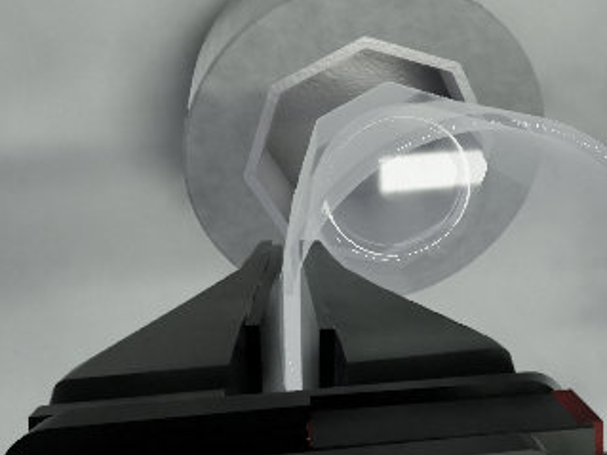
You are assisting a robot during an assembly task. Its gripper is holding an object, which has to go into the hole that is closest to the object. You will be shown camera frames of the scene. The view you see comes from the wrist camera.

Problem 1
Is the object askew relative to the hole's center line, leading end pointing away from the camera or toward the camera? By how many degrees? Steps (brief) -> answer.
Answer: If it were straight, the object would be seen about 32° from end-on
It's seen about 22° from end-on
Its back end leans 32 - 22 = 10° toward the camera, so its leading end points away from the camera
=> away, 10°
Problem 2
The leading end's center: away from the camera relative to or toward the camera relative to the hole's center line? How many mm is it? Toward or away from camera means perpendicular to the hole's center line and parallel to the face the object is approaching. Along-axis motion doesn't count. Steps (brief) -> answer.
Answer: Leading end at [394, 178], hole at [372, 158]
Gap along the axis ≈ 6.5 mm
Pushed straight in, it lands at [390, 169]
Its miss has a component of 16.7 px away from the camera
Scale that way ≈ 2.54 px/mm
Offset = 16.7 / 2.54 = 6.6 mm
=> away, 6.6 mm
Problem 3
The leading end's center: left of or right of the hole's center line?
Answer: right
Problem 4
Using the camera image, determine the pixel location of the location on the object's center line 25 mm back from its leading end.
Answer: [411, 205]
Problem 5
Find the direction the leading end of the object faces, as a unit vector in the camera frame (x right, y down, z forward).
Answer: [-0.18, -0.23, 0.96]
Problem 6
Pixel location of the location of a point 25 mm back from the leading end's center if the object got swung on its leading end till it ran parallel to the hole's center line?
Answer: [411, 220]
